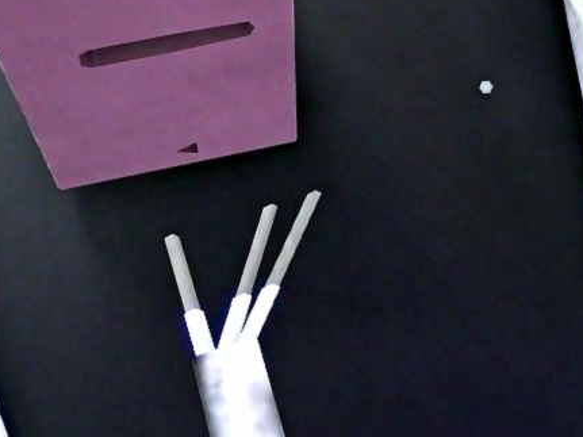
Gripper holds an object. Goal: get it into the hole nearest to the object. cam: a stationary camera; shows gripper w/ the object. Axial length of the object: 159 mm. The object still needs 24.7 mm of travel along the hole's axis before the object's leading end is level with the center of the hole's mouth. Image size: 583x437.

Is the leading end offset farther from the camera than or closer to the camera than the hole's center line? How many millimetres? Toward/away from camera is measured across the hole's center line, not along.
Farther, 9.8 mm
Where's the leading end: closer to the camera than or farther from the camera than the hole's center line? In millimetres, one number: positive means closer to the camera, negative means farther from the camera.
-9.8
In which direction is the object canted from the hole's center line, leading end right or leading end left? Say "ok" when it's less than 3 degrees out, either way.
Left
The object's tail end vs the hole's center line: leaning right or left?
Right
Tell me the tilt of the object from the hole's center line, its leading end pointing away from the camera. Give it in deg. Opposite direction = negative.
+13
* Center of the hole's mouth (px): (168, 44)
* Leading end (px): (244, 216)
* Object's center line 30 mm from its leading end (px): (306, 403)
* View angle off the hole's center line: 59 degrees
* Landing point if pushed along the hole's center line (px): (212, 68)
